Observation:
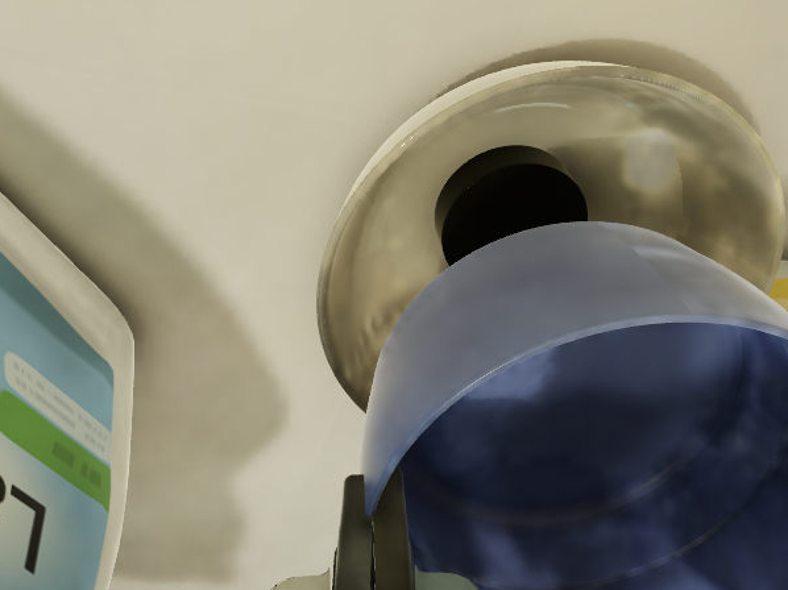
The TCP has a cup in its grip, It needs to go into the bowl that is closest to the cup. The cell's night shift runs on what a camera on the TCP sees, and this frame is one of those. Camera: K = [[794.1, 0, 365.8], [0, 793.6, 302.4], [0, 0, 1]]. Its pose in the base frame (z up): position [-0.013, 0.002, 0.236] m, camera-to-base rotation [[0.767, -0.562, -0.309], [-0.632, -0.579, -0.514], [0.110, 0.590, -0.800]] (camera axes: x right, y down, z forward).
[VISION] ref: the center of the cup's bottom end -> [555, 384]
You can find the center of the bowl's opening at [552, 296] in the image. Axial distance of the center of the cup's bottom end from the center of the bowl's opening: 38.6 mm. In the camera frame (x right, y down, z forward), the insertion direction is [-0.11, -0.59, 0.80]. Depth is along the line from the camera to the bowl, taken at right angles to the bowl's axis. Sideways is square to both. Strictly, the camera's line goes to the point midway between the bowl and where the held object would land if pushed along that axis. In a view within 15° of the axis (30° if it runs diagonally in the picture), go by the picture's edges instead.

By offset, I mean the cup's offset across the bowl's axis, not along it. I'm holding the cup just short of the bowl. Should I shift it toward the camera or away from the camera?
I should shift it away from the camera.

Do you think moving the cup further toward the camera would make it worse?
Yes

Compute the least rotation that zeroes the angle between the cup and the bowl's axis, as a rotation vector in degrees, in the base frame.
[6, -2, 0]

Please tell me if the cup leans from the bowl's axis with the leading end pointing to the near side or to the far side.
far side

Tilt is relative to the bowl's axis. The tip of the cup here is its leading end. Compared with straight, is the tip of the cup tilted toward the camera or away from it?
The tip is tilted 6° away from the camera.

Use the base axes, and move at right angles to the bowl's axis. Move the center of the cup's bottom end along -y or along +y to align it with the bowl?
-y

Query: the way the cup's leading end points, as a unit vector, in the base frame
[-0.03, -0.10, -0.99]
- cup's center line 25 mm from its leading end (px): [584, 449]
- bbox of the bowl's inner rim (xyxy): [329, 77, 778, 453]
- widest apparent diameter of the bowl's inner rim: 469 px
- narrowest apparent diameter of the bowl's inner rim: 352 px
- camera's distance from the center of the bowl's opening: 24.4 cm
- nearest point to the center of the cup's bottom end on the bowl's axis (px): [597, 383]
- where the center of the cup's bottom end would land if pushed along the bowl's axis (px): [516, 297]
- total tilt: 6°
